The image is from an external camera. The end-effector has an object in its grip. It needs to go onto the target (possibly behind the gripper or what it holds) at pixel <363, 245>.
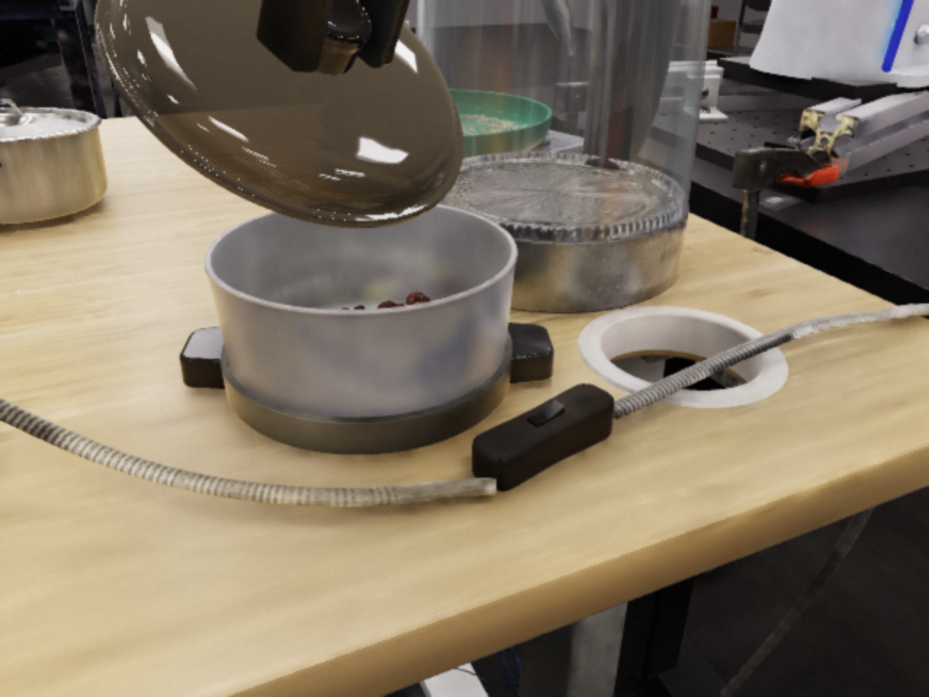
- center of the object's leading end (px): (299, 79)
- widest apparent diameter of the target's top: 312 px
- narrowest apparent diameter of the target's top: 113 px
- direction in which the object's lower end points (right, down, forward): [-0.50, 0.49, 0.72]
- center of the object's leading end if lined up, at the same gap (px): (352, 66)
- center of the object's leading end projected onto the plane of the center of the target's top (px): (317, 271)
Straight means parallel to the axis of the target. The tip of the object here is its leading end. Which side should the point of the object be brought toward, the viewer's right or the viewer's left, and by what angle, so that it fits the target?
The viewer's right, 25°
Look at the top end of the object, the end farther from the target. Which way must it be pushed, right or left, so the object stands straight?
Left
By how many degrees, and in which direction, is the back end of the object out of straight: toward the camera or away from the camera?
31°, toward the camera
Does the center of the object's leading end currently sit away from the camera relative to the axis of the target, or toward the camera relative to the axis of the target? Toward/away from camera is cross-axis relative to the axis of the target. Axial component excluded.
toward
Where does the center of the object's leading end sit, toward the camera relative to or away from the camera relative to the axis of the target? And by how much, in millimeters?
25 mm toward
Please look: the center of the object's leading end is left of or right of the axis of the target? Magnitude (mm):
18 mm left
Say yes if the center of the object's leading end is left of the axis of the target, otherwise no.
yes
